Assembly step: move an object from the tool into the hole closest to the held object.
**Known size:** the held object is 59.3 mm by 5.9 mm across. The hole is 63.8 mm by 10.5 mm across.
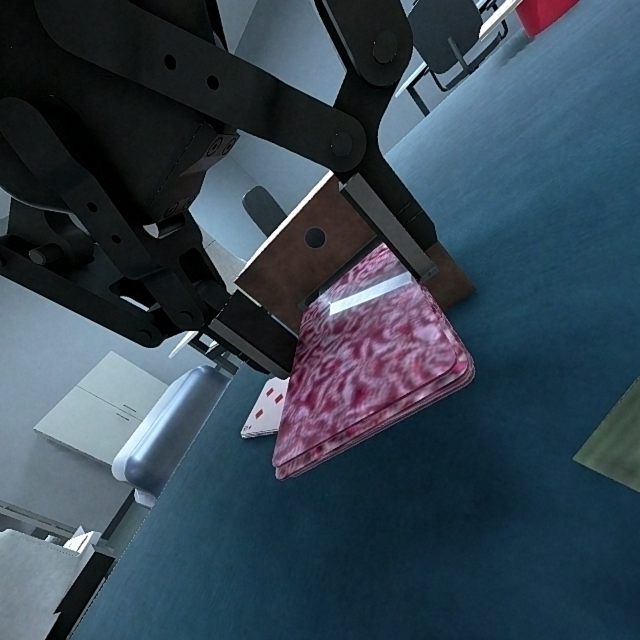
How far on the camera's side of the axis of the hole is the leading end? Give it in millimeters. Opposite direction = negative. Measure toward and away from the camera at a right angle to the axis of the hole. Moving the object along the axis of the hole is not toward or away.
+3

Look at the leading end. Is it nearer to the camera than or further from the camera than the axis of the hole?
Nearer

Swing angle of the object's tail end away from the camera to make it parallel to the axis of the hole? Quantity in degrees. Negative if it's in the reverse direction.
0

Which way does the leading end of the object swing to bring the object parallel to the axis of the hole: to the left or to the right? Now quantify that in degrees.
1° right

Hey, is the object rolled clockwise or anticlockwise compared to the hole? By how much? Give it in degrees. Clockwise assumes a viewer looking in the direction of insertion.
0°
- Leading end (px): (347, 279)
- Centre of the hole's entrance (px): (349, 272)
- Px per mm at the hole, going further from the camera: 1.7
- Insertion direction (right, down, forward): [0.06, -0.53, 0.85]
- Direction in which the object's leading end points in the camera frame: [0.05, -0.52, 0.85]
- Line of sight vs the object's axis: 24°
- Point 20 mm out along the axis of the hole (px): (350, 288)
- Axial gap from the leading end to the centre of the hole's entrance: 15 mm
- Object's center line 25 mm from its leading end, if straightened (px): (349, 304)
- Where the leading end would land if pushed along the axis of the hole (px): (347, 268)
